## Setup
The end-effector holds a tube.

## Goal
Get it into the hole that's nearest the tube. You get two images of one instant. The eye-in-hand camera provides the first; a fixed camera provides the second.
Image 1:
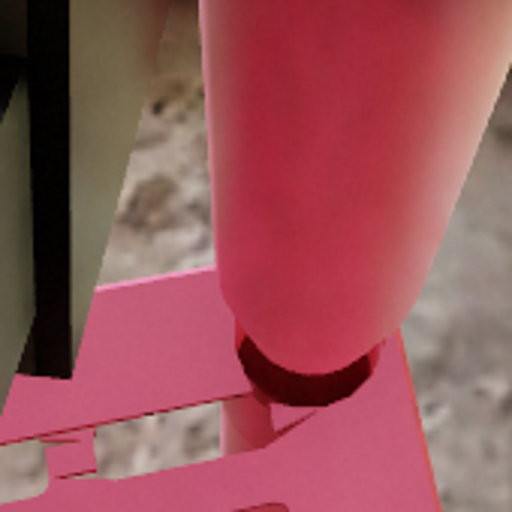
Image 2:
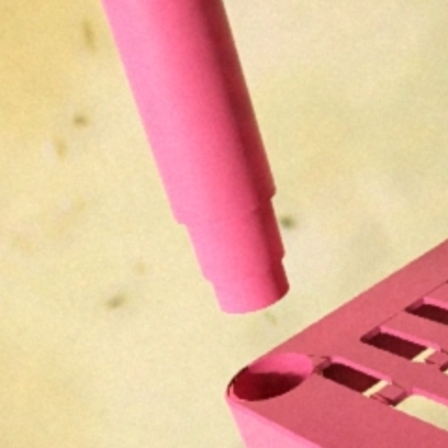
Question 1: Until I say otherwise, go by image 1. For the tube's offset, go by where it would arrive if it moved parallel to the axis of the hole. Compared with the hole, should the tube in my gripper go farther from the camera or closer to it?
It should go farther from the camera.
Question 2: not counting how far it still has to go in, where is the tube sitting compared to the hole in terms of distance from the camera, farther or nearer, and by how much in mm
nearer, 3 mm
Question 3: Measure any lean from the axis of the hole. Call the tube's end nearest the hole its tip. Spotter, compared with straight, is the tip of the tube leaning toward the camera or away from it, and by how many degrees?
Away from the camera, 3°
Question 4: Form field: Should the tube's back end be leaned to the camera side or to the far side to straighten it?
The back end should be leaned 3° to the far side.
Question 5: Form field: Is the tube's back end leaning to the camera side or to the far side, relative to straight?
The back end leans 3° to the camera side.
